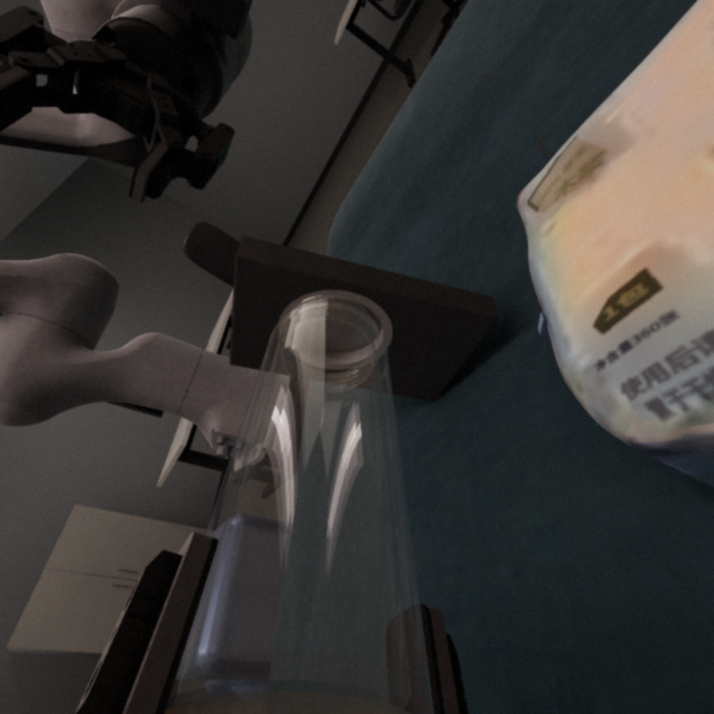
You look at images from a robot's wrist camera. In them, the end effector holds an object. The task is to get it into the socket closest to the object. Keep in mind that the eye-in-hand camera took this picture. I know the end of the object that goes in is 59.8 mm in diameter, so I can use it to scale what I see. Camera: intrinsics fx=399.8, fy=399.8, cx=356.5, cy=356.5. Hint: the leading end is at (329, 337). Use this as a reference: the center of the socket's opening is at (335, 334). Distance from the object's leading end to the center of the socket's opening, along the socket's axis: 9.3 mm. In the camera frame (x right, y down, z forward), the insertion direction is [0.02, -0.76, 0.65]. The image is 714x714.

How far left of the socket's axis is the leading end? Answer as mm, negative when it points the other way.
3.4

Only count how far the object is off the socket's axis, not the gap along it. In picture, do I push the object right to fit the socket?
Yes

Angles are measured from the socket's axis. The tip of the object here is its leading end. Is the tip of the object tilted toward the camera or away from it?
away

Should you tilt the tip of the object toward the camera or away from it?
toward

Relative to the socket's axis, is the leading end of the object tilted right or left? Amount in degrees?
0°

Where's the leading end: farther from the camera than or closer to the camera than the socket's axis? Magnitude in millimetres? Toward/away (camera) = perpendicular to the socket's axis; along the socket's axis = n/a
closer, 6.3 mm

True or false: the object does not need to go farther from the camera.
False
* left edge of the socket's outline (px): (287, 329)
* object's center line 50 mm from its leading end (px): (325, 388)
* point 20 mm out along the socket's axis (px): (333, 357)
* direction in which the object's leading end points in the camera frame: [-0.01, -0.56, 0.83]
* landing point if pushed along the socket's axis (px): (330, 326)
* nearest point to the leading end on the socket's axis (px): (334, 344)
